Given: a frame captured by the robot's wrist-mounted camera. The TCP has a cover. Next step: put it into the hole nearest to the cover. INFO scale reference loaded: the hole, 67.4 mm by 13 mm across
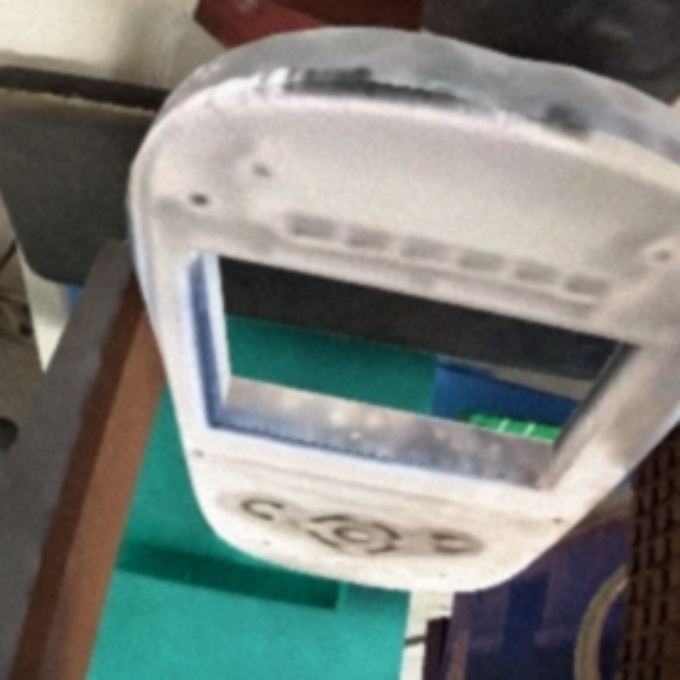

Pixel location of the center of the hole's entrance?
x=202, y=559
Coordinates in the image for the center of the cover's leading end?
x=354, y=564
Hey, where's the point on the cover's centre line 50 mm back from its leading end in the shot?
x=384, y=476
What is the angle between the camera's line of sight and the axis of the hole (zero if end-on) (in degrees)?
12°
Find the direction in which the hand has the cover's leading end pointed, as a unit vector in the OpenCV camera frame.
[-0.07, 0.55, 0.83]
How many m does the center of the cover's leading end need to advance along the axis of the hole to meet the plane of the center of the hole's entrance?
Can't tell exactly from nearly end-on: about 0.000 to 0.010 m. A look from the side would help.
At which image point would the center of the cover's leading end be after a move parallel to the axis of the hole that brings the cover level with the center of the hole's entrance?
x=352, y=567
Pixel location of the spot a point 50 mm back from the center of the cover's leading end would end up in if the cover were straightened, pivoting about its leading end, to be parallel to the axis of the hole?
x=387, y=504
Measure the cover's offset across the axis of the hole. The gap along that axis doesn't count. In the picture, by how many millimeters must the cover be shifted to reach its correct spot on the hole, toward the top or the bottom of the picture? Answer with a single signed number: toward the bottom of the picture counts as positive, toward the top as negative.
-1 mm
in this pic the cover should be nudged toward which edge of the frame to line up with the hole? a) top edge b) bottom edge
a
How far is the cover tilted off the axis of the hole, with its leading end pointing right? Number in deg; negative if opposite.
0
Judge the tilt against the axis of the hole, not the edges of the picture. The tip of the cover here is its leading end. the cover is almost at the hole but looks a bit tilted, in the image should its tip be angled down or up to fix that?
its tip should be angled up.
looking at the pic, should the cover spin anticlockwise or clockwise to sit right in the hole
anticlockwise
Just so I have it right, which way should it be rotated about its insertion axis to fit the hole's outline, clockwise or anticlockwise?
Anticlockwise
